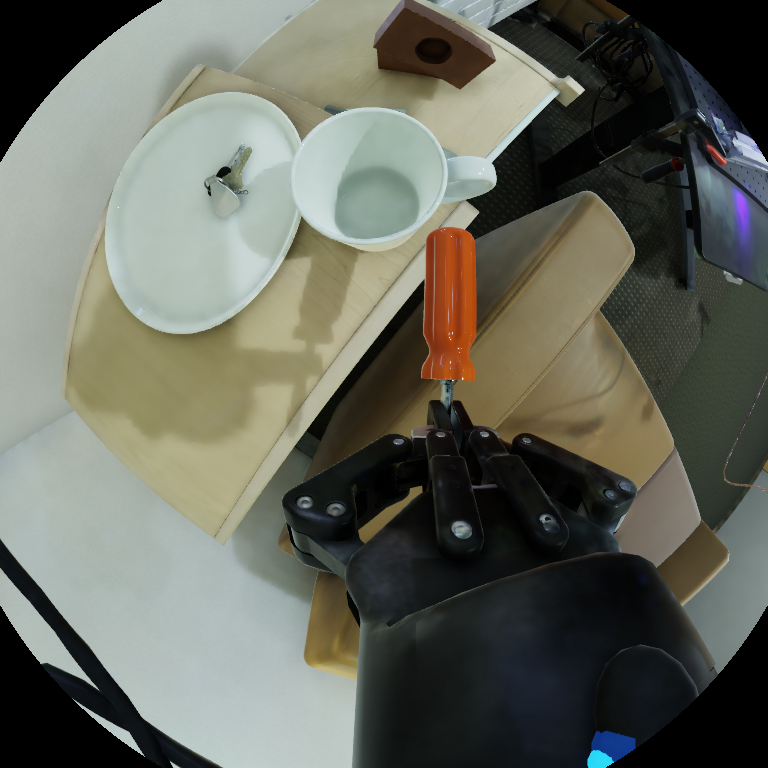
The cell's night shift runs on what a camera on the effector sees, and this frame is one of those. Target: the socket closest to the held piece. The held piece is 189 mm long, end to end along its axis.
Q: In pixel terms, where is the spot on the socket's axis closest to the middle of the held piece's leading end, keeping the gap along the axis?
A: (445, 227)
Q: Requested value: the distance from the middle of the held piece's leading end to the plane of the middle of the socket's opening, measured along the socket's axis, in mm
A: 205 mm
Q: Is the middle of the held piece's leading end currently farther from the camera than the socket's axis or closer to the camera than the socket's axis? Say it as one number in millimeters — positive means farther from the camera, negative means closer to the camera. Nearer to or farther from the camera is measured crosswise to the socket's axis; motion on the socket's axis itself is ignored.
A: 9
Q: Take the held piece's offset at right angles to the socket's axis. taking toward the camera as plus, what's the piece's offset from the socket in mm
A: -9 mm
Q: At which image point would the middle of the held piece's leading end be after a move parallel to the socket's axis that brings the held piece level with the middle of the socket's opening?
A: (437, 58)
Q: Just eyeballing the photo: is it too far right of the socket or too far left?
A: It's too far right.
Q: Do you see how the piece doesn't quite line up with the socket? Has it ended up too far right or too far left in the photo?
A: It's ended up too far right.
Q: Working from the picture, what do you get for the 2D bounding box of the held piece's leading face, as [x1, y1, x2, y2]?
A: [428, 224, 471, 243]
